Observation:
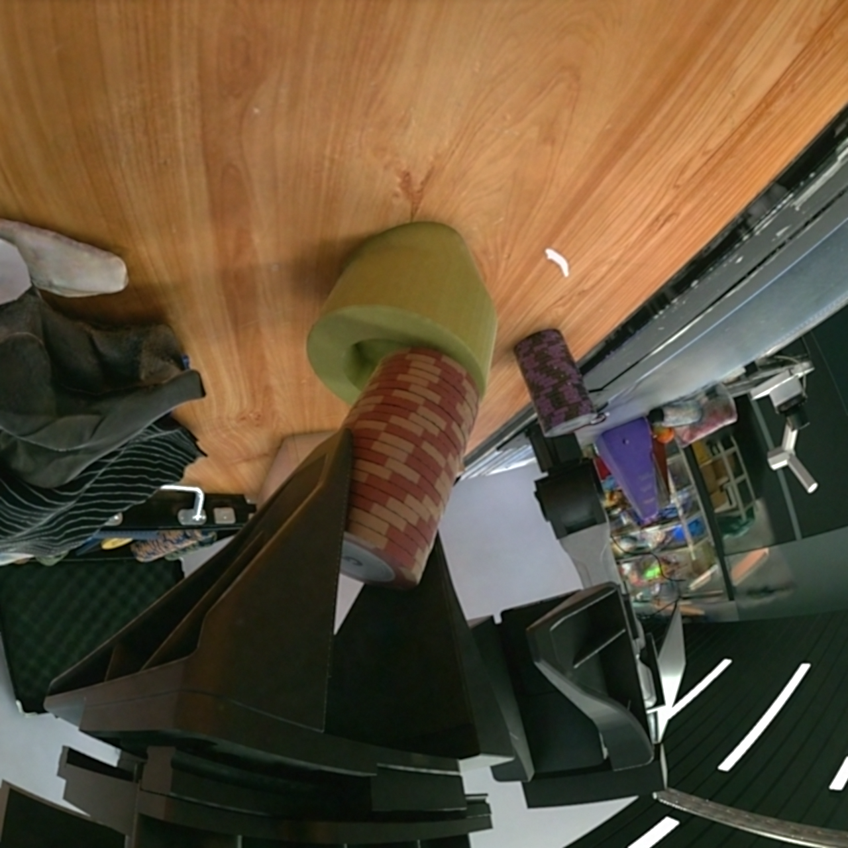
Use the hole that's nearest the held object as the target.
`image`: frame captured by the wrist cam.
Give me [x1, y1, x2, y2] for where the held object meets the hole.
[220, 310, 560, 650]
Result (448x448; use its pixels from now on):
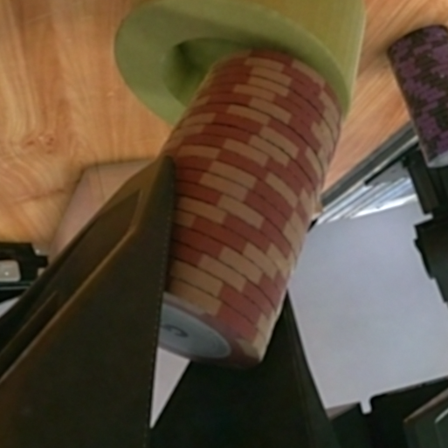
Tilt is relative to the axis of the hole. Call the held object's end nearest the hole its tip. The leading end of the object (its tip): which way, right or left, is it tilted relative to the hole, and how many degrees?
Right, 7°
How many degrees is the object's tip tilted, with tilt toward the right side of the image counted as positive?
7°
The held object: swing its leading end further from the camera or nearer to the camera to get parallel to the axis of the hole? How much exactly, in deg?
nearer, 7°
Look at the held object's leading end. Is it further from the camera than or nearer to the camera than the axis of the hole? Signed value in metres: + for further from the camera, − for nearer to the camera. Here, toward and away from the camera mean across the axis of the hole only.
-0.007
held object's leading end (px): (272, 106)
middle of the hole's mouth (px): (227, 86)
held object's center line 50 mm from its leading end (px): (199, 263)
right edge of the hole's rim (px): (296, 108)
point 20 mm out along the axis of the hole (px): (207, 144)
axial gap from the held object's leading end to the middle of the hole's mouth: 0.007 m
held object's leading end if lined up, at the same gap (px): (220, 106)
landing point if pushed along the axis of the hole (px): (278, 86)
